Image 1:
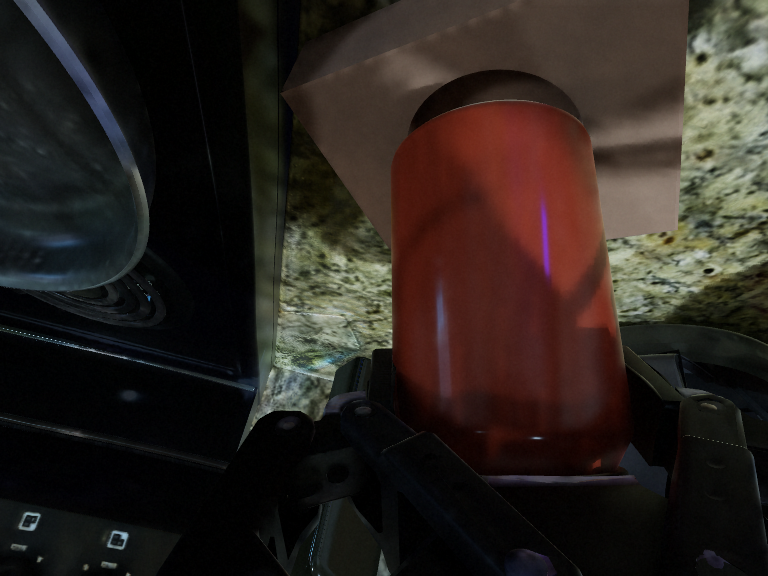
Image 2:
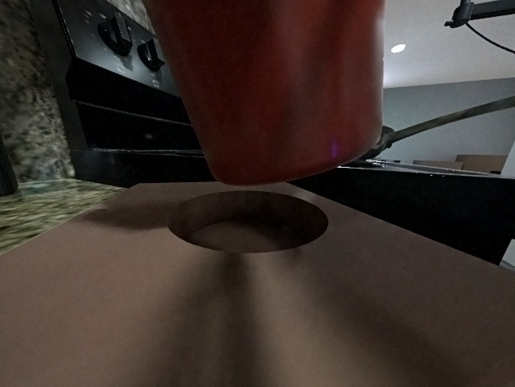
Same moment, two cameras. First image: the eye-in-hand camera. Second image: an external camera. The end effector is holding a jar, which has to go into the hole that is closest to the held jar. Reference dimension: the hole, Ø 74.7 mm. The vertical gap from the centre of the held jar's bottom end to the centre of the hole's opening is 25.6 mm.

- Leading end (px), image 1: (485, 158)
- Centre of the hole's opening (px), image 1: (491, 150)
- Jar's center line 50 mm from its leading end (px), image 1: (495, 285)
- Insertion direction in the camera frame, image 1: [0.18, -0.83, 0.53]
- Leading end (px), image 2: (287, 158)
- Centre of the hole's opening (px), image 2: (249, 207)
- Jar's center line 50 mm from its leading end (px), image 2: (260, 25)
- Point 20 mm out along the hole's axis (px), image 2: (250, 168)
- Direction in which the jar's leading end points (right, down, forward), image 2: [0.27, 0.89, 0.37]
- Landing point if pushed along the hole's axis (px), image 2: (283, 207)
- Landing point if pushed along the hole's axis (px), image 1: (489, 115)
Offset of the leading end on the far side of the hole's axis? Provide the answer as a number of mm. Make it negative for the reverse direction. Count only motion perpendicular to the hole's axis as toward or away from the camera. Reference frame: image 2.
3.1
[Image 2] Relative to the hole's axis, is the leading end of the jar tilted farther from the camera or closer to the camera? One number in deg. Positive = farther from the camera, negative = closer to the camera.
9
